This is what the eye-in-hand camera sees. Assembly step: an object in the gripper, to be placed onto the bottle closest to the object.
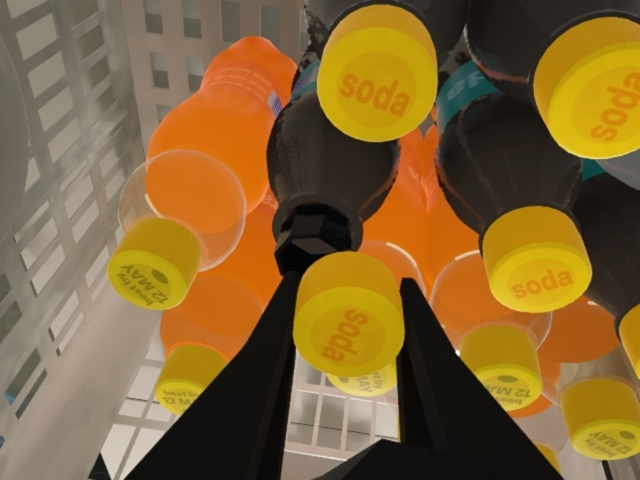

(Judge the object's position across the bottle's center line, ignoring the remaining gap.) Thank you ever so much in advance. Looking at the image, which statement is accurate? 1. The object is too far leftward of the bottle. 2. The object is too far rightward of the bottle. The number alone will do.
2
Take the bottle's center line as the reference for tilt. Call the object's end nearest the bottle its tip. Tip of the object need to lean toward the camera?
Yes
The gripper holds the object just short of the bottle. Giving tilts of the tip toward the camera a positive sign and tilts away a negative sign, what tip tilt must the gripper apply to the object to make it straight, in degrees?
+13°
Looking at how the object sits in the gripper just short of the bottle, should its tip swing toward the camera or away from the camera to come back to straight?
Its tip should swing 13° toward the camera.
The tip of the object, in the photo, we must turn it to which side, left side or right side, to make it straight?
right
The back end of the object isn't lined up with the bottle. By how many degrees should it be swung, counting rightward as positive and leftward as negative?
-3°
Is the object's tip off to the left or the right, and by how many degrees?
The left, 3°
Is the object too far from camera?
No
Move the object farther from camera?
Yes
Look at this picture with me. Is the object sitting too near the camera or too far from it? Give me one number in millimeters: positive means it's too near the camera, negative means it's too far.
+4.1 mm
